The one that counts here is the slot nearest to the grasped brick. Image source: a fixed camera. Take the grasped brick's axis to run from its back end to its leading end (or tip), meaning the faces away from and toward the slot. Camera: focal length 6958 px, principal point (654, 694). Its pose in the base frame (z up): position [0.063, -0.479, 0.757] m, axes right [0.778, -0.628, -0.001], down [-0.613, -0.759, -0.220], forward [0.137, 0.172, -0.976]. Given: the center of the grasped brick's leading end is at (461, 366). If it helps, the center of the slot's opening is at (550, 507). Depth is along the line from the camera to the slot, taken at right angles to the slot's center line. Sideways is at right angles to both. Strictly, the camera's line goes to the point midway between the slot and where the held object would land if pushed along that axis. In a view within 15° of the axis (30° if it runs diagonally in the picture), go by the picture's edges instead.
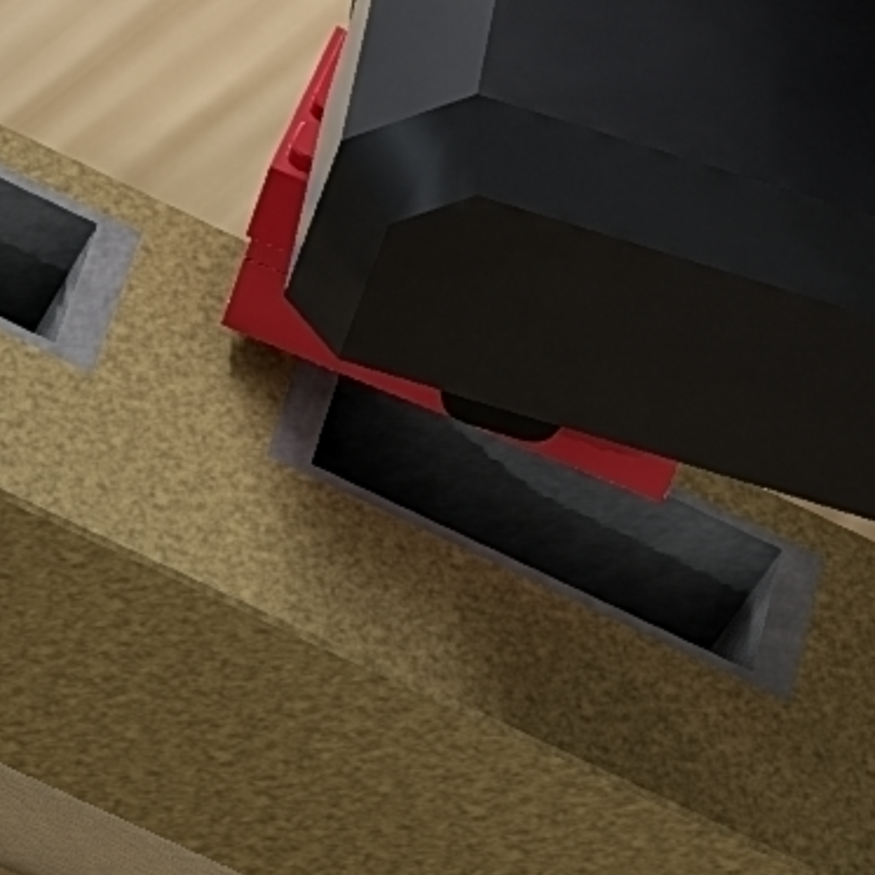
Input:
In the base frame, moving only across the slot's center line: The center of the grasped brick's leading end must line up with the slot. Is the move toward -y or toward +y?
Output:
-y

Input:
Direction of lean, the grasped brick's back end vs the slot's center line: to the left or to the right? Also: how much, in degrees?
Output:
Left, 9.4 deg

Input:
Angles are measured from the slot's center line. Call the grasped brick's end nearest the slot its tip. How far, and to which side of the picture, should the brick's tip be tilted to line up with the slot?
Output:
9.4° to the left
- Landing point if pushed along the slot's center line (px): (435, 405)

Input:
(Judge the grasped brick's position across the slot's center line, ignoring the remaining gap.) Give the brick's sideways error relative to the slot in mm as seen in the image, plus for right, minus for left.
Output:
-15 mm
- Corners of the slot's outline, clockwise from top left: (349, 343), (782, 549), (752, 671), (310, 463)
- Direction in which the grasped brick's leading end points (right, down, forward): [-0.29, 0.67, 0.69]
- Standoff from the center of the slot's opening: 7 mm

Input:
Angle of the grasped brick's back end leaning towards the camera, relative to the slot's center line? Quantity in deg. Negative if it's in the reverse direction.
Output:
-1.1

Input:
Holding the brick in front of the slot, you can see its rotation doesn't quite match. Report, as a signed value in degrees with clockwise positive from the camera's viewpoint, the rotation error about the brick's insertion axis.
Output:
+4.6 degrees

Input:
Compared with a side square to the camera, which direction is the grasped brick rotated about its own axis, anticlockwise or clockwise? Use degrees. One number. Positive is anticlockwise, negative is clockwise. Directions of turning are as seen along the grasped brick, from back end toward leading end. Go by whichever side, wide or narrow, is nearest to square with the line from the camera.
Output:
-1.5

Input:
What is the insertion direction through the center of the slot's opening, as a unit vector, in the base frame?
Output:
[-0.58, -0.05, -0.81]

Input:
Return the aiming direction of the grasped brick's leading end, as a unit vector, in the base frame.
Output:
[-0.54, -0.21, -0.82]

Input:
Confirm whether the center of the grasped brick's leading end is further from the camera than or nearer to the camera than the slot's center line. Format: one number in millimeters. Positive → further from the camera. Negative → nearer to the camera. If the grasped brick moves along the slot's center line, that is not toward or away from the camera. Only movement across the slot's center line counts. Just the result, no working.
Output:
3

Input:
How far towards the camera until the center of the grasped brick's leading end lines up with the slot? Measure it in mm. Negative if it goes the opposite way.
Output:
3
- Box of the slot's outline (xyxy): [310, 343, 782, 671]

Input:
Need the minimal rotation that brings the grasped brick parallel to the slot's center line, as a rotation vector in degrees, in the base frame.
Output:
[7, 2, -5]
